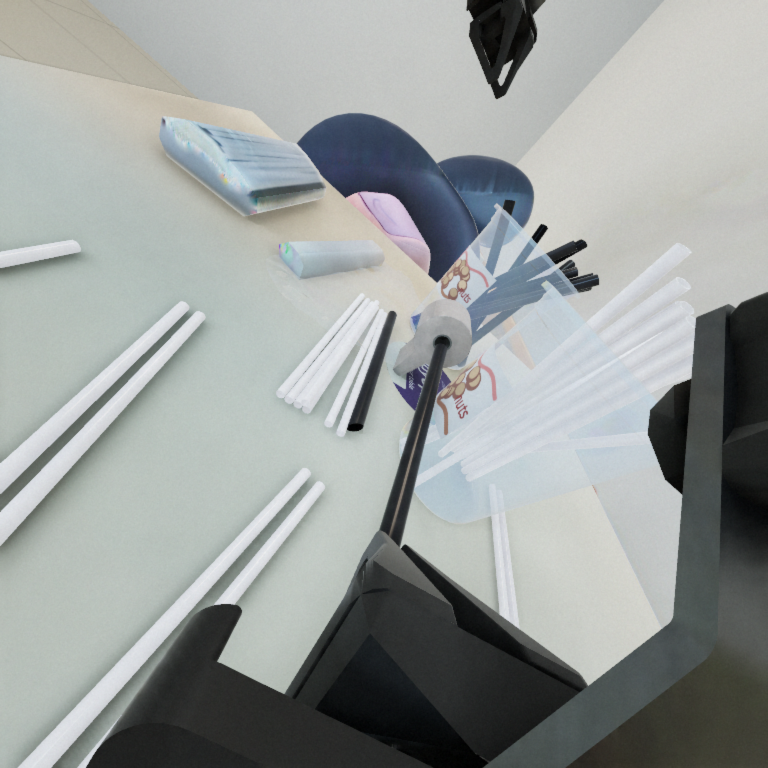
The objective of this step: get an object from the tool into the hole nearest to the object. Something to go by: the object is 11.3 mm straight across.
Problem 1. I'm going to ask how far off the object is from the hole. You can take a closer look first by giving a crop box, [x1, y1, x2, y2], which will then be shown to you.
[410, 310, 510, 410]
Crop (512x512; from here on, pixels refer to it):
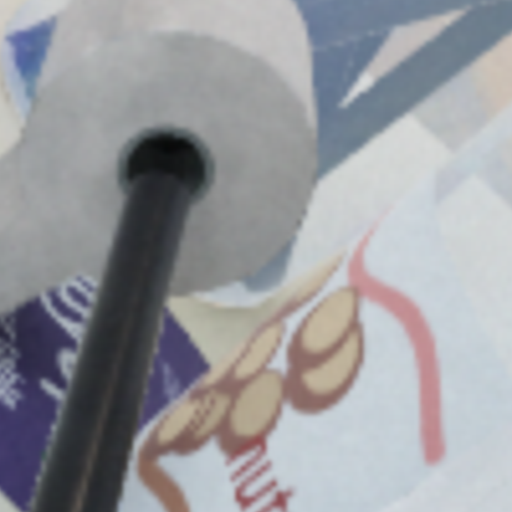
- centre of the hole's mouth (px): (164, 170)
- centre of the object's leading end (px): (157, 200)
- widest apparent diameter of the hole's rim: 79 px
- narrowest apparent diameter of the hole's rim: 71 px
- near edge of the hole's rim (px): (169, 134)
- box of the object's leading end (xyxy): [124, 171, 190, 228]
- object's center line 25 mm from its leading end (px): (136, 279)
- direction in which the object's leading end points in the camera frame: [0.28, -0.59, 0.76]
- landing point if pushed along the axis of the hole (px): (161, 169)

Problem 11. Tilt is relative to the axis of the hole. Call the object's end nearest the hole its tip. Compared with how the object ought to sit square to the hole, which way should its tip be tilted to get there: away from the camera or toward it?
Away from the camera

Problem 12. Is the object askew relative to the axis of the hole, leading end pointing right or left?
right

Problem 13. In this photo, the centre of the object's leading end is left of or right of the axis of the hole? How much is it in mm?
0.7 mm left
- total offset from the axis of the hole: 0.7 mm
